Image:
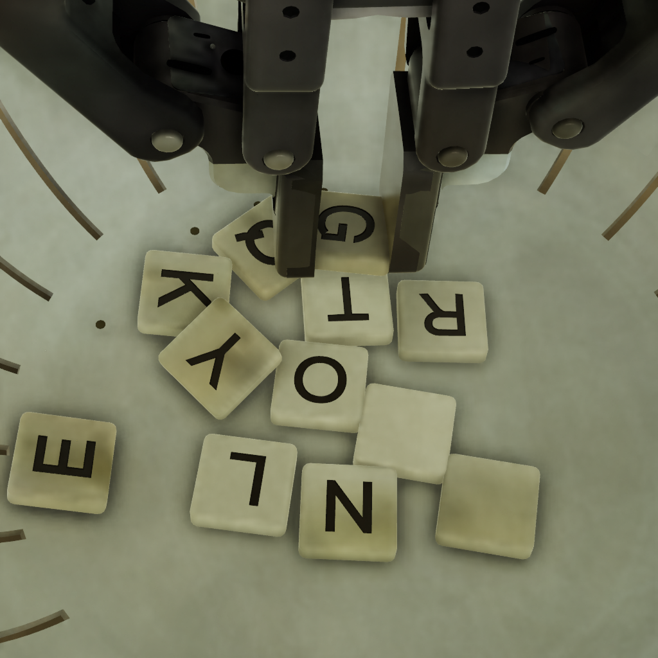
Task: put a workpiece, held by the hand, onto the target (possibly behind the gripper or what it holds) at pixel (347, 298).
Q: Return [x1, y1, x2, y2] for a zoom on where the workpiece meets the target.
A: [200, 120, 450, 370]
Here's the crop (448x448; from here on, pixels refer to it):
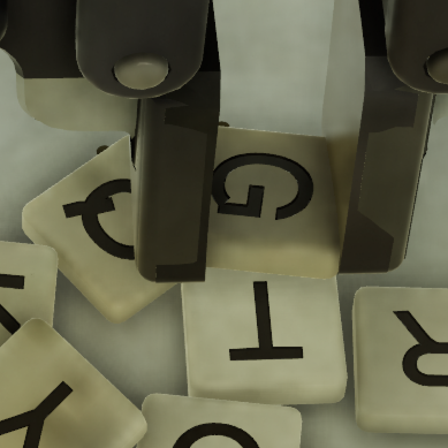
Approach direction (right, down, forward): [-0.04, 0.55, 0.83]
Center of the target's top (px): (264, 320)
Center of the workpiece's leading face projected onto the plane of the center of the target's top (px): (251, 316)
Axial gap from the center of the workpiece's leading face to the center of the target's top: 20.0 mm
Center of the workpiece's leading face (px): (261, 214)

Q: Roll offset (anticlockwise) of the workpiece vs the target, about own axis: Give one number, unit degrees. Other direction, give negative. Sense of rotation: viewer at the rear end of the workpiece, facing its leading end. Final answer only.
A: -10
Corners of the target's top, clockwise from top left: (180, 258), (335, 254), (350, 384), (189, 388)

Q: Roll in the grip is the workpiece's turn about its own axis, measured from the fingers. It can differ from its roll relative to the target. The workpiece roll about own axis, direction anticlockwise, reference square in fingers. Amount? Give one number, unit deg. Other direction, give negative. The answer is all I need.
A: -10

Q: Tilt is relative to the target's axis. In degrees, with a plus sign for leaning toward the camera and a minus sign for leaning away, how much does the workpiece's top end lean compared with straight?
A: -8°

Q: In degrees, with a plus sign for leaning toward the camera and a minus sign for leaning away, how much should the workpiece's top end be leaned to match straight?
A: +8°
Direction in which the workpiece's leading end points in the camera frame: [-0.04, 0.66, 0.75]

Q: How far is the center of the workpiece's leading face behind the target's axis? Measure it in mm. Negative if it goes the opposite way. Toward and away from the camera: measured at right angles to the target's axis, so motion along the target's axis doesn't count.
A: 0.4

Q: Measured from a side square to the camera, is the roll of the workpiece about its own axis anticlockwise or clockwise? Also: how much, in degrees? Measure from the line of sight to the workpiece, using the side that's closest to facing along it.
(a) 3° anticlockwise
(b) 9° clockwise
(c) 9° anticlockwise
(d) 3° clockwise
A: d
